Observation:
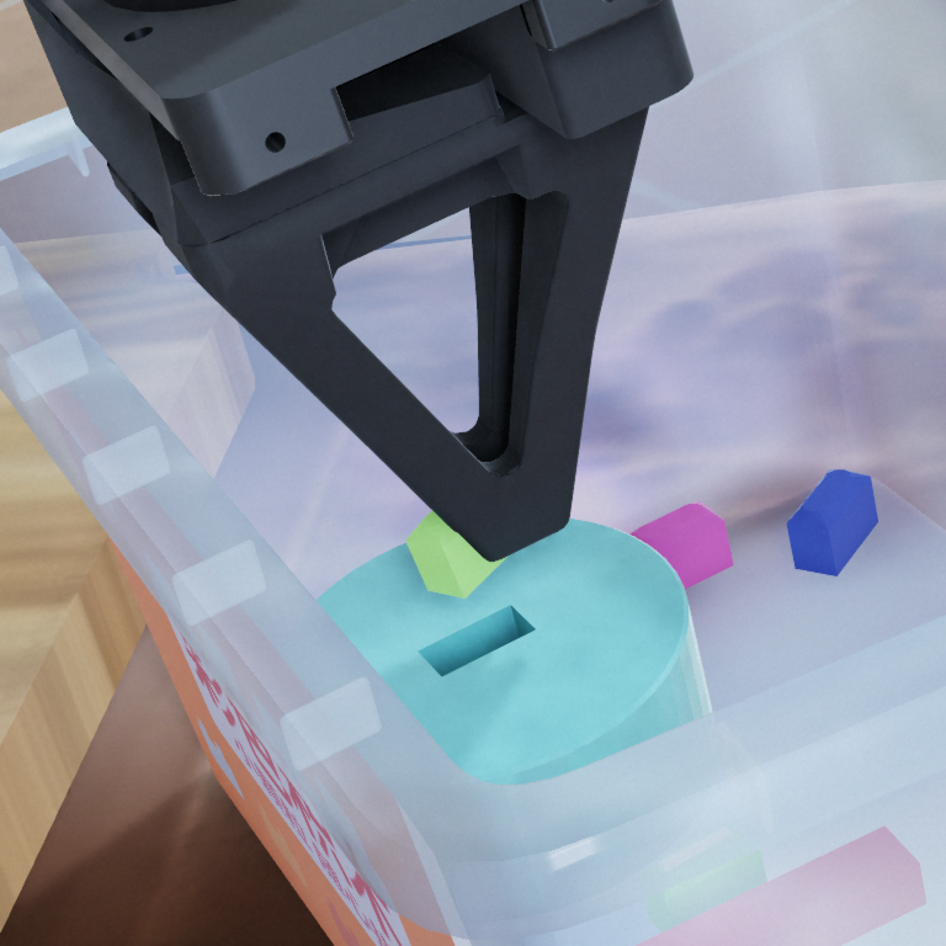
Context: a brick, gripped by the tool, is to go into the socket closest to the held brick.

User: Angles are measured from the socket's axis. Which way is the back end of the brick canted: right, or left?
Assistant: It's canted left.

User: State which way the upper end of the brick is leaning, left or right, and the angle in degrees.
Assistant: Left, 7 degrees

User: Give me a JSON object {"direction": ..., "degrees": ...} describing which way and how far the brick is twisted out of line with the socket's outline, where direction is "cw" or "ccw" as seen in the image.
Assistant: {"direction": "ccw", "degrees": 22}

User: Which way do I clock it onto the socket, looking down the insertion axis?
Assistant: Clockwise

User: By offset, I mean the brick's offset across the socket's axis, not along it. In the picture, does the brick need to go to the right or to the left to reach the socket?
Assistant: It needs to go to the left.

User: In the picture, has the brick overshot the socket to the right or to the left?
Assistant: It has overshot to the right.

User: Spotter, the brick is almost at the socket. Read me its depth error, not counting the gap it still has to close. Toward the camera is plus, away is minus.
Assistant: -1 mm

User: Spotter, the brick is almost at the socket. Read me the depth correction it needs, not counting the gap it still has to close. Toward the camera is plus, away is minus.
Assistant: +1 mm

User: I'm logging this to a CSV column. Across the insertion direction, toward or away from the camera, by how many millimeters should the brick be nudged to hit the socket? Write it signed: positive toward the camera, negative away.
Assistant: 1

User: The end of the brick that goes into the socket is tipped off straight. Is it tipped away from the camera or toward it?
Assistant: toward

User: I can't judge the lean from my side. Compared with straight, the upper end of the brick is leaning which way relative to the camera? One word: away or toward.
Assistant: away

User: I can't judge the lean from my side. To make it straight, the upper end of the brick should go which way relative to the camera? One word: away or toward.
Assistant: toward
